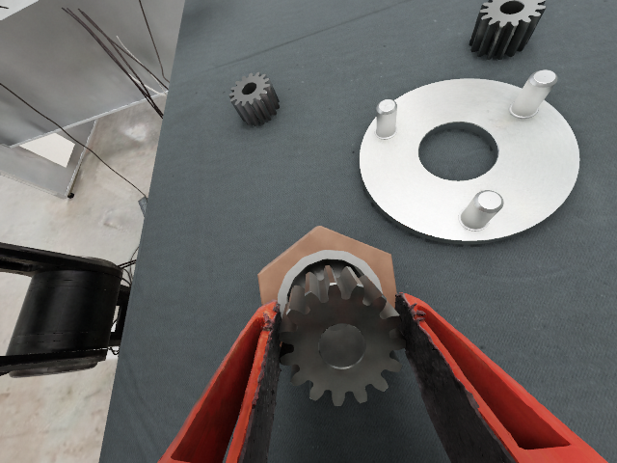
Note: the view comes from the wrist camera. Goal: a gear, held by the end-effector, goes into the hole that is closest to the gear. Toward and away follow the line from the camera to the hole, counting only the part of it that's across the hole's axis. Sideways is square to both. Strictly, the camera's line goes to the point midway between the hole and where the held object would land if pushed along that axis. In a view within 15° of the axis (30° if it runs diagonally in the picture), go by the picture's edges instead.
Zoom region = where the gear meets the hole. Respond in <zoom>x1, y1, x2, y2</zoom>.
<zoom>270, 250, 420, 400</zoom>
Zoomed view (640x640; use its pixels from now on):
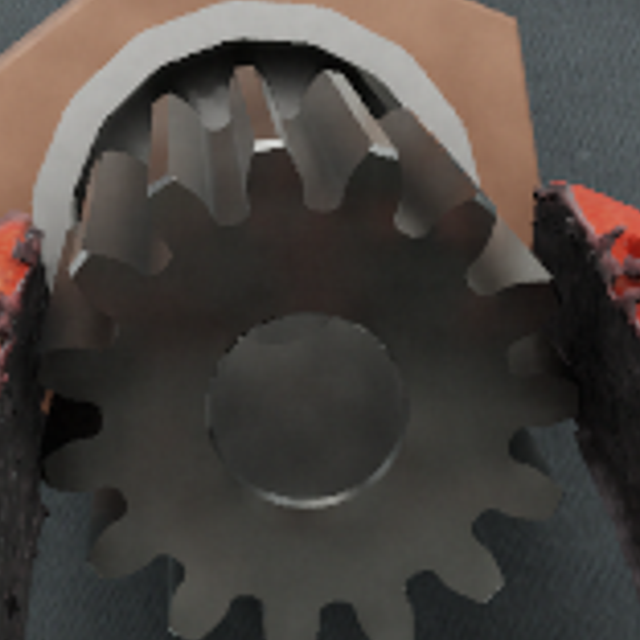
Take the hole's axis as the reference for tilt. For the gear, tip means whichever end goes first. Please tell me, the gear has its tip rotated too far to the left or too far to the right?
Too far to the right.
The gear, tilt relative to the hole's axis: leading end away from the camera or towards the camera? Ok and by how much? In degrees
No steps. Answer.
towards, 3°
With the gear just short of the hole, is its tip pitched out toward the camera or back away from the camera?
Out toward the camera
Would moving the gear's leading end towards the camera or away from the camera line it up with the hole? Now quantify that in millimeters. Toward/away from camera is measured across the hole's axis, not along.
0 mm
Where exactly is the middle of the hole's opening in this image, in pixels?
(260, 228)
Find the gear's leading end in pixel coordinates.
(274, 271)
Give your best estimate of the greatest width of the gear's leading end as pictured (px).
420 px
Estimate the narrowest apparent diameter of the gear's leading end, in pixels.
403 px
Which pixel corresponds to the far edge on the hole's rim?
(346, 396)
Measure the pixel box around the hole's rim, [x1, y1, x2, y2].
[72, 38, 447, 416]
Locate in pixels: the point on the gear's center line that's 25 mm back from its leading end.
(306, 406)
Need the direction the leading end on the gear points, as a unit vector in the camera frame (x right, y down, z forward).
[0.01, -0.09, 1.00]
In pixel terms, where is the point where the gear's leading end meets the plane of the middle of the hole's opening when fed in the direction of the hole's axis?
(256, 233)
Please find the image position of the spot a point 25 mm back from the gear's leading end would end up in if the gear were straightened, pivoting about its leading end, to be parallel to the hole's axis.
(326, 376)
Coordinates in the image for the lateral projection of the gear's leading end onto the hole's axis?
(279, 264)
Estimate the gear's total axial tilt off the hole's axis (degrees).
6°
